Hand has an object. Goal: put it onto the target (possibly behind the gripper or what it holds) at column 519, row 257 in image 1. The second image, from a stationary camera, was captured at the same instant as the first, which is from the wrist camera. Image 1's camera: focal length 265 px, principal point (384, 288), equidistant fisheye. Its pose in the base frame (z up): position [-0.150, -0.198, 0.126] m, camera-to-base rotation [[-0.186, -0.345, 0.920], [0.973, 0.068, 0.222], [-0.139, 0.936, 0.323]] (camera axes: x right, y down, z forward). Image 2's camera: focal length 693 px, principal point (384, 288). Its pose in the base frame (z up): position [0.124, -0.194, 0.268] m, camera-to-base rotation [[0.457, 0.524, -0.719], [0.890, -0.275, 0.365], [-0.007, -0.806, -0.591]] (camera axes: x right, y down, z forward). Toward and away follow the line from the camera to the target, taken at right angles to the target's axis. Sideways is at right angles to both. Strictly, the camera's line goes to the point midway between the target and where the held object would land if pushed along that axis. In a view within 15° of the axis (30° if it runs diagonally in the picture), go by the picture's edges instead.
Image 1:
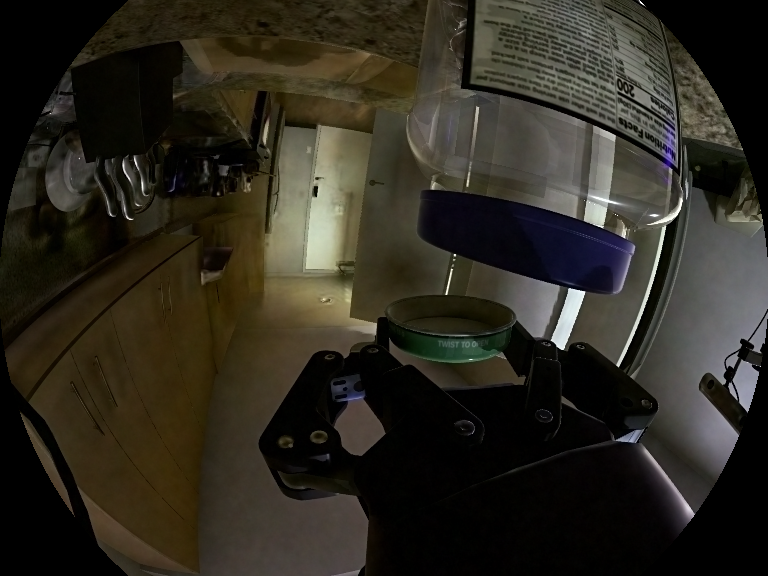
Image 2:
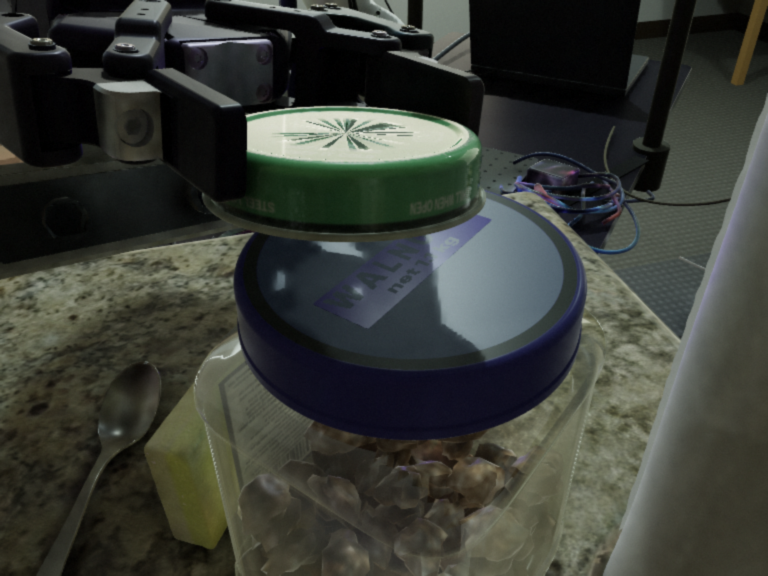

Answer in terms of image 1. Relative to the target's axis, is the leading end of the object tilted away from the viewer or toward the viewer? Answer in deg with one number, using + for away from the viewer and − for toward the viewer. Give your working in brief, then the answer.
Leading end at (450, 309)
10 mm back along its center line: (449, 325)
If it were straight, that would be at (446, 324)
The difference has a component of 0.4 px toward the viewer
At about 0.73 px/mm, that's 0.4 / 0.73 = 0.5 mm
Its tail end leans asin(0.5 / 10) = 3° that way, so its leading end points away from the viewer
=> 3
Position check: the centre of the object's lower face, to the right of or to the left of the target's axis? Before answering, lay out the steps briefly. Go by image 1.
Leading end at (450, 309), target at (519, 257)
Gap along the axis ≈ 37.1 mm
Pushed straight on, it lands at (465, 244)
Its miss has a component of 55.8 px to the left
Scale that way ≈ 1.86 px/mm
Offset = 55.8 / 1.86 = 30.0 mm
=> Left
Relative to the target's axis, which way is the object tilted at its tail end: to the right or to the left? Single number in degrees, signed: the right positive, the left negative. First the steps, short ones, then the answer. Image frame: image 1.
Leading end at (450, 309)
10 mm back along its center line: (449, 325)
If it were straight, that would be at (446, 324)
The difference has a component of 3.2 px to the right
At about 1.72 px/mm, that's 3.2 / 1.72 = 1.9 mm
Its tail end leans asin(1.9 / 10) = 11° that way, so its leading end points to the left
=> 11
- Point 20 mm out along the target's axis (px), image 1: (510, 292)
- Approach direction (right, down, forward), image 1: [0.14, -0.94, -0.32]
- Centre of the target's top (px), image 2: (409, 257)
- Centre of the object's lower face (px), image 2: (345, 192)
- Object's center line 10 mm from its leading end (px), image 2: (345, 155)
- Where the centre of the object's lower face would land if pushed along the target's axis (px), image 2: (350, 302)
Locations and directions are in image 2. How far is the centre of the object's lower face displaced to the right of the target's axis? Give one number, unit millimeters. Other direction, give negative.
-18.5
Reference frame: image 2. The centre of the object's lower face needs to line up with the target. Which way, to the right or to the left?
Right
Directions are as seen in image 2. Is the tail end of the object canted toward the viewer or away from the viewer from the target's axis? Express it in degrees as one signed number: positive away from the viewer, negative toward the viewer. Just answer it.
11
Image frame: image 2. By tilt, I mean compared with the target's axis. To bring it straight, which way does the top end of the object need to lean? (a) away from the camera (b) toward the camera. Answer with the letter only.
b
